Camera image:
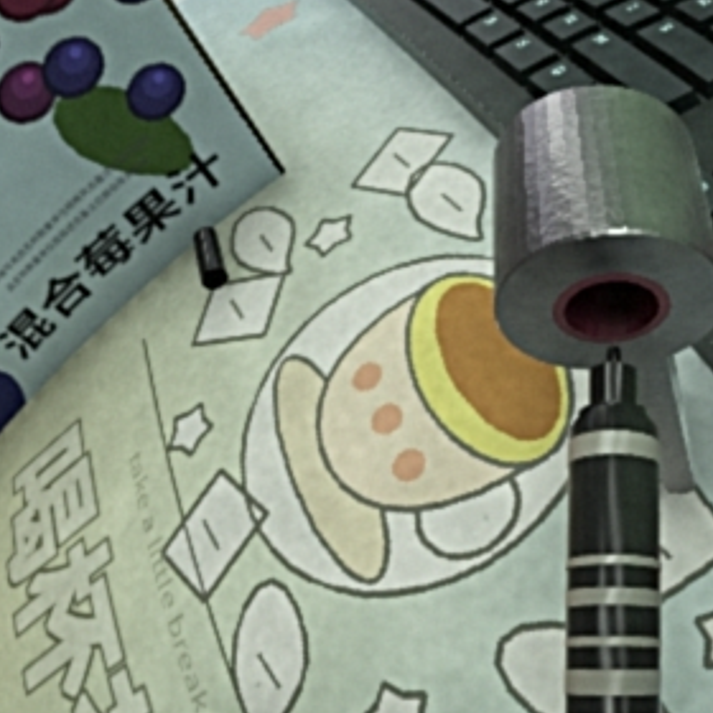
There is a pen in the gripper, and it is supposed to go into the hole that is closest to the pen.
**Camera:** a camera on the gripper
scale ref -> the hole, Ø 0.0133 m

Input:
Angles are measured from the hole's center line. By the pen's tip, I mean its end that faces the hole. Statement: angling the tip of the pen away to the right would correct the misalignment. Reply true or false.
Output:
false
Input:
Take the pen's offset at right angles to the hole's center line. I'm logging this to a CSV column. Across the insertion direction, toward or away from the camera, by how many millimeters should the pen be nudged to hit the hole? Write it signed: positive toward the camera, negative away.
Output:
4.8
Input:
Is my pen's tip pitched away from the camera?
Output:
No.
